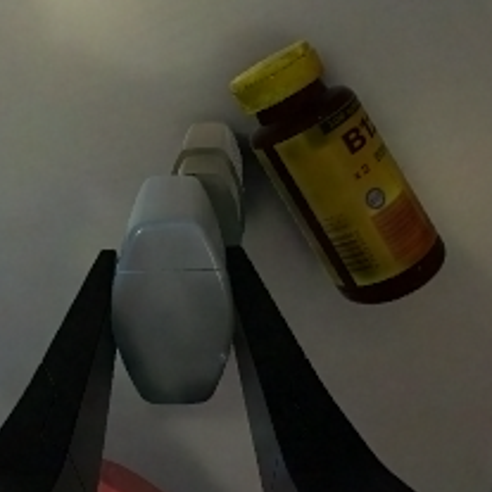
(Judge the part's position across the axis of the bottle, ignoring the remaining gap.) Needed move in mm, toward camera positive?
3.9 mm
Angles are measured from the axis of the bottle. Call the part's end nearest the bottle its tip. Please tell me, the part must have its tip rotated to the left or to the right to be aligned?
To the right.
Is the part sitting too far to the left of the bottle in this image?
Yes
